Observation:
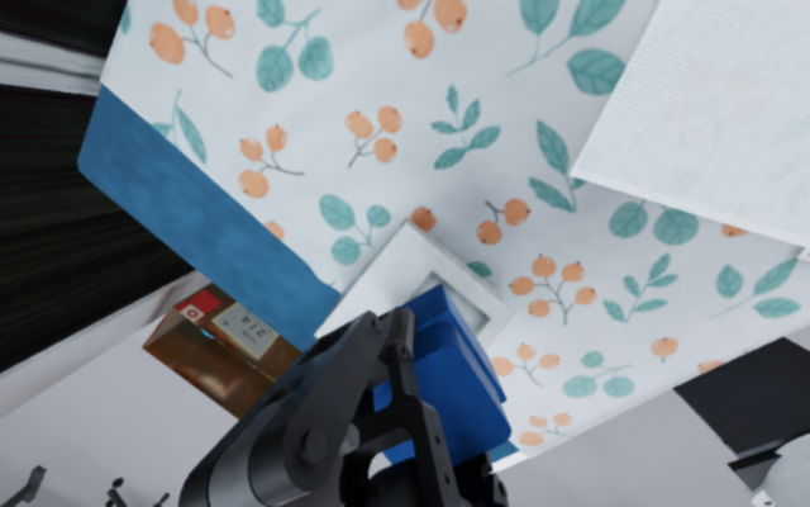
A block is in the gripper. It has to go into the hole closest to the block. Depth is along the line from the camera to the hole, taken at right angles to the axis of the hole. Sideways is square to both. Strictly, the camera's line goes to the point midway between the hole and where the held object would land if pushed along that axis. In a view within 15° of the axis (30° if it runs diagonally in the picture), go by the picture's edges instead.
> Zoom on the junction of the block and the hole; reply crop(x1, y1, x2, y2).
crop(280, 220, 520, 460)
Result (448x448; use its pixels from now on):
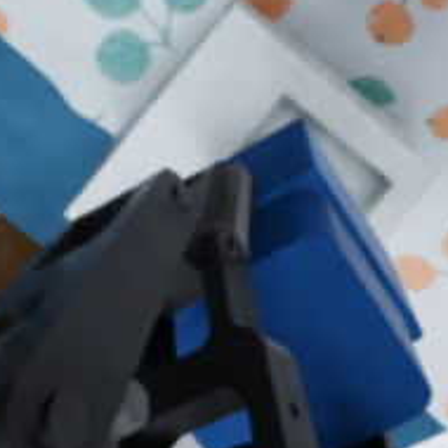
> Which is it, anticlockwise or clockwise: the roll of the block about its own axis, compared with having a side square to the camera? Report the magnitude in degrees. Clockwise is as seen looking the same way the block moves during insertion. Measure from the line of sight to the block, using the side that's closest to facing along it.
anticlockwise, 27.6 deg
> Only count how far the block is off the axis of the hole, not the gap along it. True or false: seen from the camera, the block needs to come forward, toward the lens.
False
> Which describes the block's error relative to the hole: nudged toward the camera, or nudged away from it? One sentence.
It's nudged toward the camera.
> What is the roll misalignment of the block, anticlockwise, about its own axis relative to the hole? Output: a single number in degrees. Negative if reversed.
-18.0
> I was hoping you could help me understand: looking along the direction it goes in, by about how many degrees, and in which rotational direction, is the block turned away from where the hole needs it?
18.0° clockwise
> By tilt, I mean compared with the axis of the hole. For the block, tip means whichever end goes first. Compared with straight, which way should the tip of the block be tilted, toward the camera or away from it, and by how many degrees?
Away from the camera, 7.7°
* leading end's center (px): (269, 230)
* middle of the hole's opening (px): (293, 195)
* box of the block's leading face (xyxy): [145, 114, 390, 332]
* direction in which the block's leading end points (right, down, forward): [0.03, -0.26, 0.97]
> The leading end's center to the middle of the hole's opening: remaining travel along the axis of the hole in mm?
Can't tell exactly at this size: about 26 to 50 mm. A closer look would settle it.
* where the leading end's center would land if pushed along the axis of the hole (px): (256, 193)
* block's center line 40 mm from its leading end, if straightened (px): (289, 289)
